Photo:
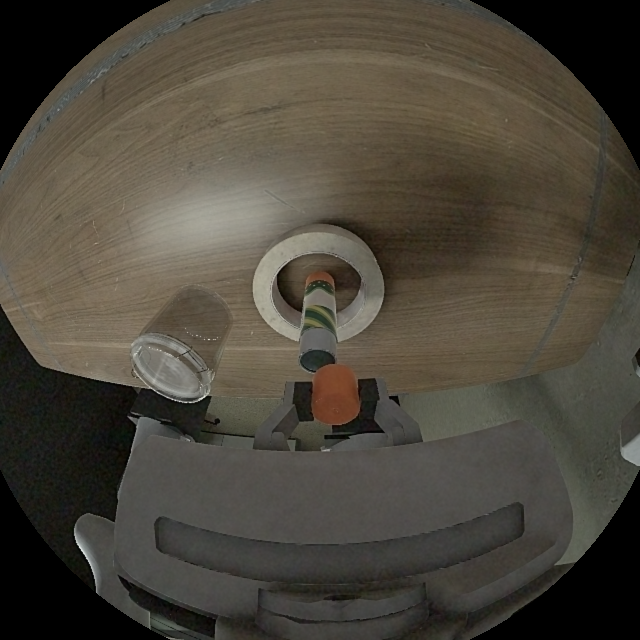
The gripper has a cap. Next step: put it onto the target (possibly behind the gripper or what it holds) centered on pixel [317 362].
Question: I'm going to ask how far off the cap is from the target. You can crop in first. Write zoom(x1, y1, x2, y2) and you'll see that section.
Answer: zoom(280, 320, 400, 440)
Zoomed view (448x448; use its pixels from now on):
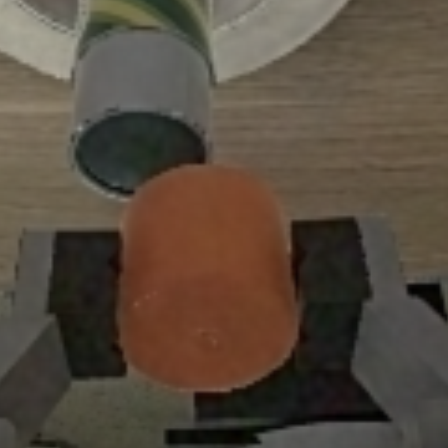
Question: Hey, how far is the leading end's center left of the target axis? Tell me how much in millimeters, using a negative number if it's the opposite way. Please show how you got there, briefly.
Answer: Leading end at (202, 228), target at (140, 157)
Gap along the axis ≈ 11.2 mm
Pushed straight on, it lands at (201, 176)
Its miss has a component of 60.3 px right
Scale that way ≈ 5.93 px/mm
Offset = 60.3 / 5.93 = 10.2 mm
Final answer: -10.2
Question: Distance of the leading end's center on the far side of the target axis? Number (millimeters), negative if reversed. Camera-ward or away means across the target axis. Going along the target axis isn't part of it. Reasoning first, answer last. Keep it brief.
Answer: Leading end at (202, 228), target at (140, 157)
Gap along the axis ≈ 11.2 mm
Pushed straight on, it lands at (201, 176)
Its miss has a component of 18.4 px away from the camera
Scale that way ≈ 3.87 px/mm
Offset = 18.4 / 3.87 = 4.8 mm
Final answer: 4.8
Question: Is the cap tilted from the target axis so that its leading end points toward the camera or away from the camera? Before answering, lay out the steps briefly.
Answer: If it were straight, the cap would be seen about 53° from end-on
It's seen about 41° from end-on
Its rear end leans 53 - 41 = 12° toward the camera, so its leading end points away from the camera
Final answer: Away
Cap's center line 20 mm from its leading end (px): (206, 317)
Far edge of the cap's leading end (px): (201, 285)
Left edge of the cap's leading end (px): (120, 228)
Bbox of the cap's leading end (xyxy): [120, 163, 283, 285]
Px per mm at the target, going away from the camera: 4.0
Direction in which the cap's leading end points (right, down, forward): [0.02, -0.45, 0.89]
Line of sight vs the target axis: 48°
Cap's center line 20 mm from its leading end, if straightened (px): (205, 333)
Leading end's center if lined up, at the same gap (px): (139, 210)
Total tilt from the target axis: 11°
